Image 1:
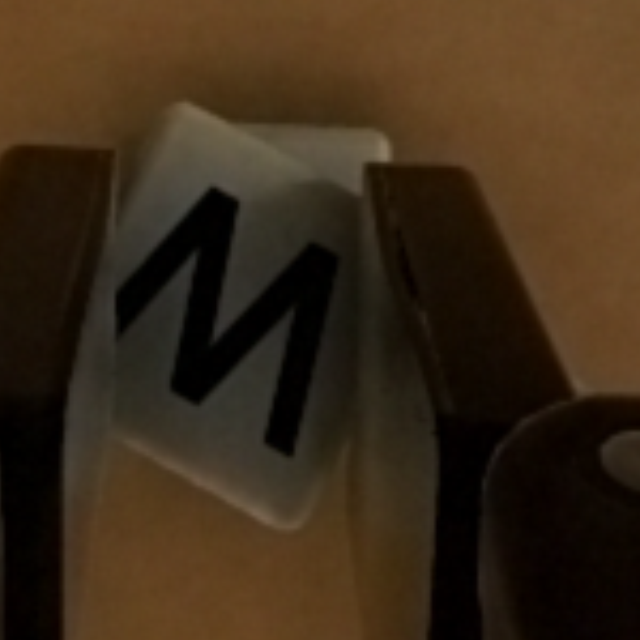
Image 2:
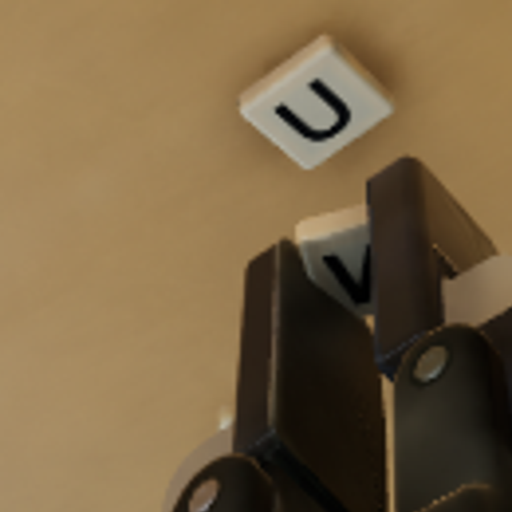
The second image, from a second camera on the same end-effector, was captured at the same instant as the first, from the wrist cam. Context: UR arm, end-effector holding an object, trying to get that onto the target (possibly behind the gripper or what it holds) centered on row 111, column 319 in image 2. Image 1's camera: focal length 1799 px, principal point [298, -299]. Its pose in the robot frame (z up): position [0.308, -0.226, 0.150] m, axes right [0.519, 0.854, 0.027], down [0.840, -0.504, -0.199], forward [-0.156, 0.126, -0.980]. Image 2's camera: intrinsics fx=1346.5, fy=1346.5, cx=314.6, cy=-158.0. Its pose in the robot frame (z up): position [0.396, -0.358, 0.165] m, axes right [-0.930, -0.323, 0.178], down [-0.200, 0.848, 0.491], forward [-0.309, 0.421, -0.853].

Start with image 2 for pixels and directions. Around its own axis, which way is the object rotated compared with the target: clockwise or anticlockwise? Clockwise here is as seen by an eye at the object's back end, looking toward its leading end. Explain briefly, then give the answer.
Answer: Across its leading end, its midline runs from [305, 264] to [436, 229]
Matched to the target, that would run from [317, 282] to [425, 211]
So it's rolled about 26° clockwise
Answer: Clockwise
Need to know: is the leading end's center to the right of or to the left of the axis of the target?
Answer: Right
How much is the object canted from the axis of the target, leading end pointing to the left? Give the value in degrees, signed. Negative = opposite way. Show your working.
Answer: Leading end at [371, 247]
10 mm back along its center line: [386, 304]
If it were straight, that would be at [387, 303]
The difference has a component of 1.0 px to the left
At about 7.55 px/mm, that's 1.0 / 7.55 = 0.1 mm
Its back end leans asin(0.1 / 10) = 1° that way, so its leading end points to the right
Answer: -1
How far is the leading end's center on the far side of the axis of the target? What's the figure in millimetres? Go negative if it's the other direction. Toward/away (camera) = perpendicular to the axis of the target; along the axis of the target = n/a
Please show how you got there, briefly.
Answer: Leading end at [371, 247], target at [319, 111]
Gap along the axis ≈ 30.8 mm
Pushed straight on, it lands at [329, 101]
Its miss has a component of 7.0 px nearer to the camera
Scale that way ≈ 4.76 px/mm
Offset = 7.0 / 4.76 = 1.5 mm
Answer: -1.5
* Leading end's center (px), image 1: [232, 305]
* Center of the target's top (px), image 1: [267, 249]
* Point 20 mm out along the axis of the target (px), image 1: [270, 279]
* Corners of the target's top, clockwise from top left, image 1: [153, 119], [392, 130], [384, 382], [138, 371]
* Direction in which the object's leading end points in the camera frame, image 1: [-0.05, 0.21, 0.98]
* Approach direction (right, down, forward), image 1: [-0.03, 0.20, 0.98]
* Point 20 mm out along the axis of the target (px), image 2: [344, 202]
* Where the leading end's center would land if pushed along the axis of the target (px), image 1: [236, 254]
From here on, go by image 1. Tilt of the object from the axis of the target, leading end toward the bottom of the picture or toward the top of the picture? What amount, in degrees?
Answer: Down, 1°
